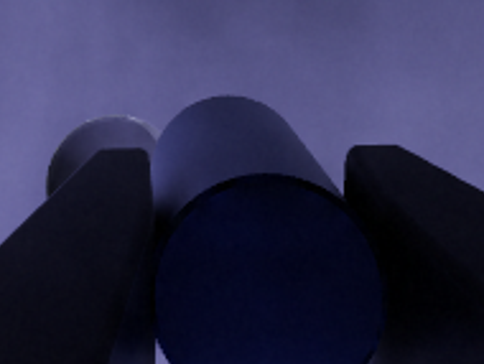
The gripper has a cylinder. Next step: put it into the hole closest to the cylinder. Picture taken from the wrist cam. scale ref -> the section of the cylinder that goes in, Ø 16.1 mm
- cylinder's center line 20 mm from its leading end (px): [241, 210]
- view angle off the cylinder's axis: 10°
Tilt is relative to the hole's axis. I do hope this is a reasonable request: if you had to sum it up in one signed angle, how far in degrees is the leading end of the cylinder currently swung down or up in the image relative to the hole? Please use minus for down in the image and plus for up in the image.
+5°
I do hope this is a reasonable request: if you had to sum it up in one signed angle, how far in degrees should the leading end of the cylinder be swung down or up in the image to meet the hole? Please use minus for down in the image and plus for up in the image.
-5°
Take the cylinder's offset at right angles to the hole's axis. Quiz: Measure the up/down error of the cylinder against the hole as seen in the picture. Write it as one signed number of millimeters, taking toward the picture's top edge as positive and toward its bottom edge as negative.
+3.7 mm
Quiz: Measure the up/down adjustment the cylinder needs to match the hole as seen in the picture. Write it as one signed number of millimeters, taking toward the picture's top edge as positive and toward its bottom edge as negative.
-3.7 mm
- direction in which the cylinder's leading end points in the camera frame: [0.02, 0.05, 1.00]
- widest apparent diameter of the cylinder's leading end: 156 px
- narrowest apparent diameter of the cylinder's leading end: 154 px
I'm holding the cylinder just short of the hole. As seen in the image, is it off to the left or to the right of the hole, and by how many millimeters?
To the right, 8.6 mm
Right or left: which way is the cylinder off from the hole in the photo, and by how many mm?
Right, 8.6 mm
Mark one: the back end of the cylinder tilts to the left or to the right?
left
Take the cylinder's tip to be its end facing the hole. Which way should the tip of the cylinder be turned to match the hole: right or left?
Left
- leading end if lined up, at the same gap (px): [146, 210]
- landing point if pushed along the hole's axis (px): [183, 153]
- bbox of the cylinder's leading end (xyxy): [151, 95, 305, 250]
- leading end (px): [228, 172]
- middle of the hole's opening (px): [115, 185]
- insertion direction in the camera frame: [-0.12, 0.13, 0.98]
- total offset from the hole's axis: 9.3 mm
